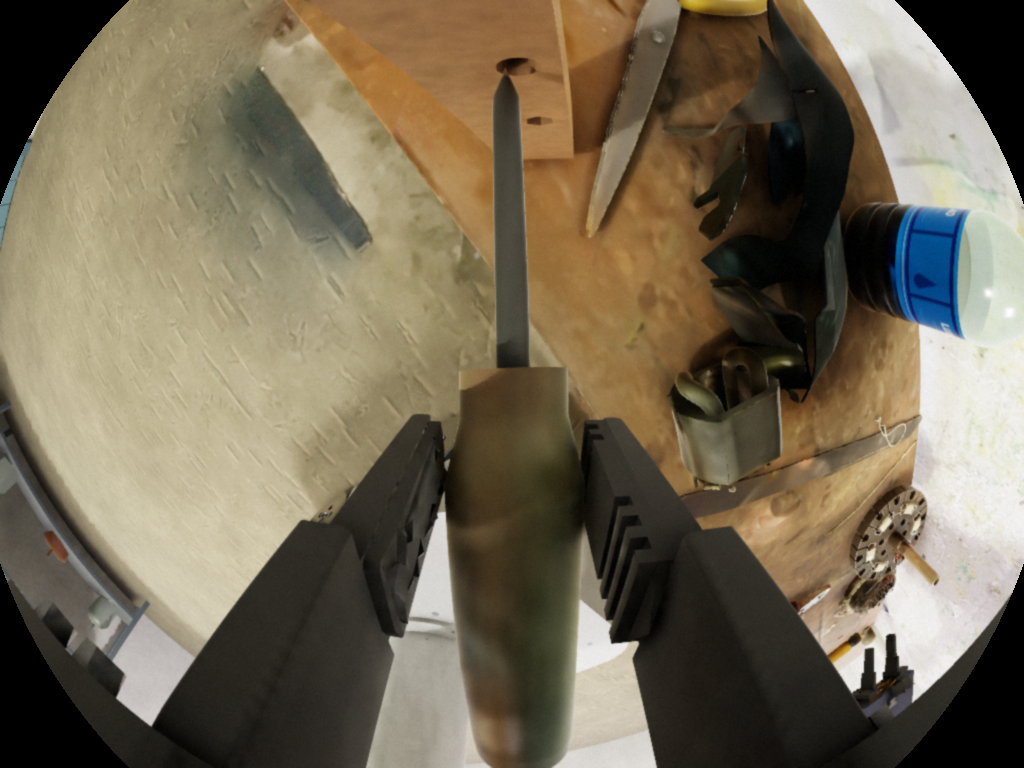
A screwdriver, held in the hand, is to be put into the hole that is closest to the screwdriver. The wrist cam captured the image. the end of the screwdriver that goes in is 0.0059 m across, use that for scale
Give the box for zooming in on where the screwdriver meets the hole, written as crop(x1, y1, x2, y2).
crop(440, 30, 600, 190)
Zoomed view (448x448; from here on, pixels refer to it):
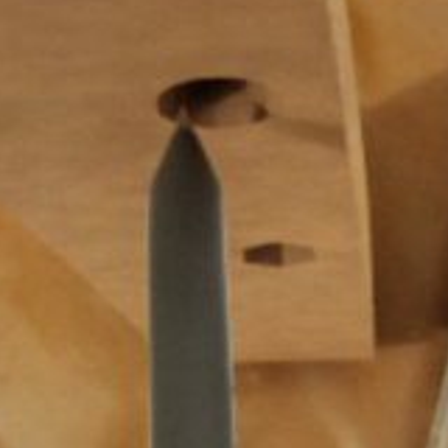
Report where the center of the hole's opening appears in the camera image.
(218, 103)
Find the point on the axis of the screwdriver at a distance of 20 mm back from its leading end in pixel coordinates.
(188, 267)
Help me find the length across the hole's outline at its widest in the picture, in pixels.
124
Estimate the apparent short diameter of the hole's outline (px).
50
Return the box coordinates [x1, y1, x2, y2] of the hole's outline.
[156, 77, 280, 127]
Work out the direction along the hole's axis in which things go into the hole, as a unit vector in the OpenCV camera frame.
[-0.02, -0.93, -0.36]
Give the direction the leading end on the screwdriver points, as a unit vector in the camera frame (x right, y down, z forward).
[-0.03, -1.00, 0.00]
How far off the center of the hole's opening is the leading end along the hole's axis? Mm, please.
0 mm
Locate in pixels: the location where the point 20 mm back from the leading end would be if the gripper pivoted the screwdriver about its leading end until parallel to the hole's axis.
(187, 309)
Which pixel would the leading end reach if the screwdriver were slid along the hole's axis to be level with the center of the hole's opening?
(182, 102)
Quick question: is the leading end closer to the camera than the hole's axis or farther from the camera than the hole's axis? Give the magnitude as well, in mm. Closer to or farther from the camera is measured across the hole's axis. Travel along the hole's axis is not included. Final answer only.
0 mm
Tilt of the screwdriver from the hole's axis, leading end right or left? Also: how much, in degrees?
1 degree left
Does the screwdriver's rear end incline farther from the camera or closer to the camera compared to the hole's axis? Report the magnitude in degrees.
21 degrees closer
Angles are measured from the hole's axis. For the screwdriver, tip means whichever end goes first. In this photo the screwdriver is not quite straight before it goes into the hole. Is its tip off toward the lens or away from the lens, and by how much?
Away from the lens, 21°
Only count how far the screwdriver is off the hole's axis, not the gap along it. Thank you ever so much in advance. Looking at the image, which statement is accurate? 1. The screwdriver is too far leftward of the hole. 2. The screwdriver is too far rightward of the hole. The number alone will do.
1
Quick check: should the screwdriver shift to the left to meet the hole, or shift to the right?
It should shift to the right.
